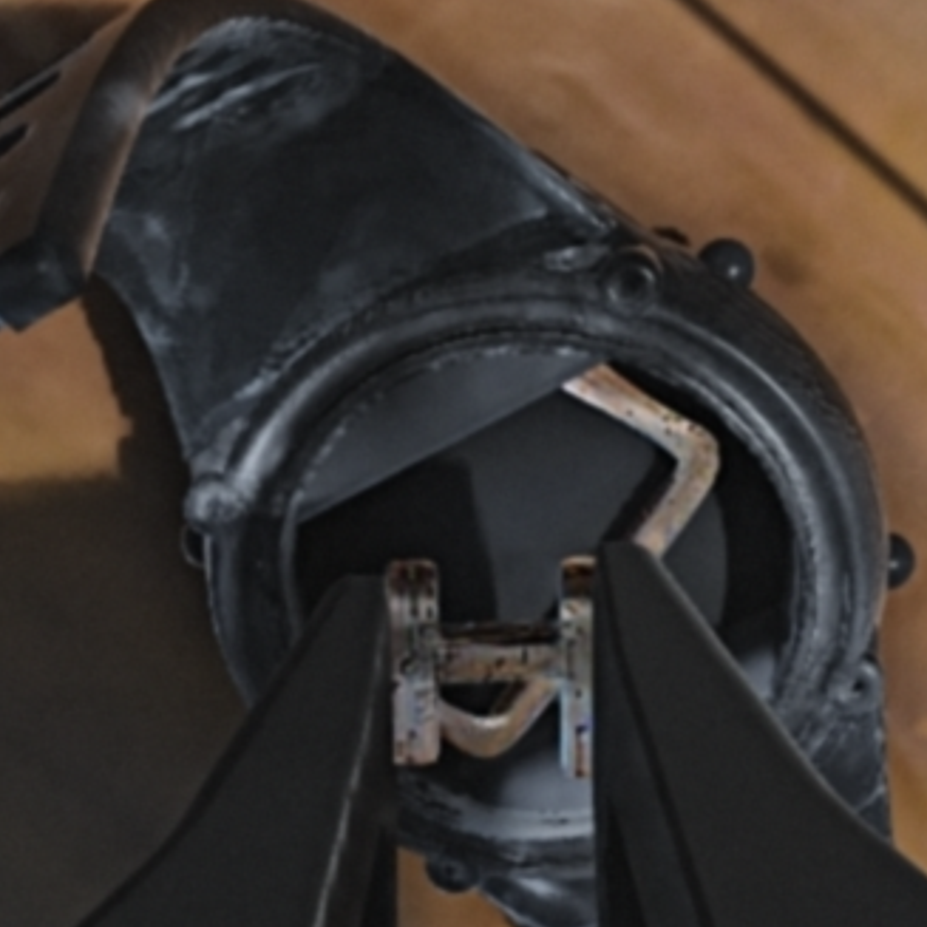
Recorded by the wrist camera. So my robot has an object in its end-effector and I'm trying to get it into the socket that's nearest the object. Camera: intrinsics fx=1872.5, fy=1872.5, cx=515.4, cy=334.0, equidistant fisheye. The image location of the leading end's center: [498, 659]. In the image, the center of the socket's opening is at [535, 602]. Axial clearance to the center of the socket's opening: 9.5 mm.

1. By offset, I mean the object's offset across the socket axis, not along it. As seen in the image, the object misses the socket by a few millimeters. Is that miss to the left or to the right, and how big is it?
To the left, 1.6 mm
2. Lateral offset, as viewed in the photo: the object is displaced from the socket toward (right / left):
Left
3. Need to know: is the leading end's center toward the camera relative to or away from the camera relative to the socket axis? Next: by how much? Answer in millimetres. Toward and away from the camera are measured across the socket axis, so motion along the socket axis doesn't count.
0.0 mm
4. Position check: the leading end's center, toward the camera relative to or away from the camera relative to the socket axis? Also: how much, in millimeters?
0.0 mm
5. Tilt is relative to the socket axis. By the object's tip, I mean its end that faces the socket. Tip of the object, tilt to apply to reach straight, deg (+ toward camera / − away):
5°
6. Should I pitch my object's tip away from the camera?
No.
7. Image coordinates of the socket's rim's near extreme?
[585, 351]
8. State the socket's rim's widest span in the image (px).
530
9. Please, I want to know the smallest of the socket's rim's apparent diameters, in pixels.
478
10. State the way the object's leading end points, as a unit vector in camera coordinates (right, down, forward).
[-0.01, -0.22, 0.98]
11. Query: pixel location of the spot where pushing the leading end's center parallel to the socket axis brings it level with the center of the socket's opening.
[512, 597]
